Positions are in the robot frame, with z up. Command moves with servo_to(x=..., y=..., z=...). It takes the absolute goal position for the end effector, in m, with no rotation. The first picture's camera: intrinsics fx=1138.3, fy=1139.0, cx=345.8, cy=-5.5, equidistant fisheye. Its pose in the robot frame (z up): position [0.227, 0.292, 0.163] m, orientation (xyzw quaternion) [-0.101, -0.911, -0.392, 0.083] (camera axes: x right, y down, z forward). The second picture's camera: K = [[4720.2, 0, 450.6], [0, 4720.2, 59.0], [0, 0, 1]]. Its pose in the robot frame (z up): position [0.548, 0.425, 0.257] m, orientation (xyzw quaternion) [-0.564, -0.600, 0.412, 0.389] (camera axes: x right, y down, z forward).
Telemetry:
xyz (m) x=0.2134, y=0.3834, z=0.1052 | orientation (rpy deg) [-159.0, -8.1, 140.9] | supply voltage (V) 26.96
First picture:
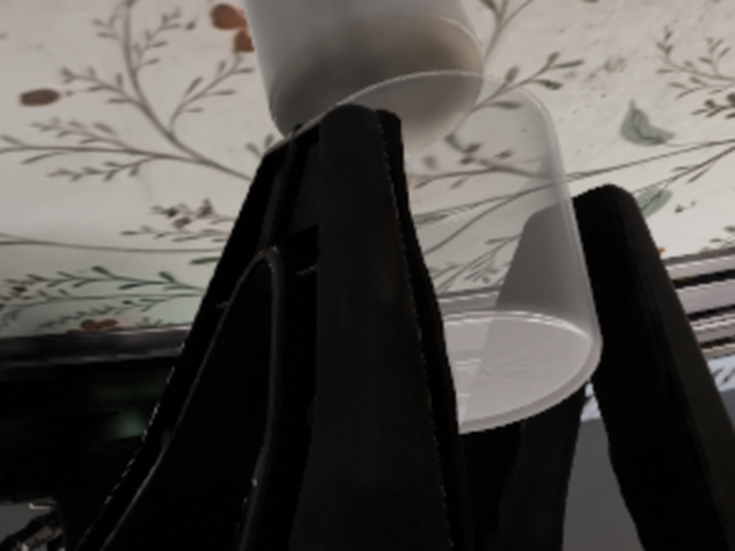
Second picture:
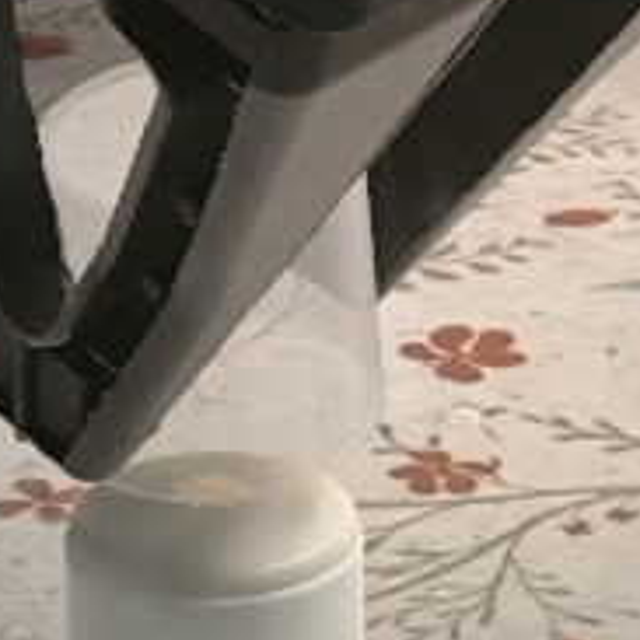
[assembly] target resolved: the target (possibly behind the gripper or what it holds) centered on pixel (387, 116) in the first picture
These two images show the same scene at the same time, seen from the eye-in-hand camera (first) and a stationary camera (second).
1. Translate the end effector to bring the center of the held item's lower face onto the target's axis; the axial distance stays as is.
servo_to(x=0.2161, y=0.3832, z=0.1052)
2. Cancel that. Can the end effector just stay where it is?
servo_to(x=0.2134, y=0.3834, z=0.1052)
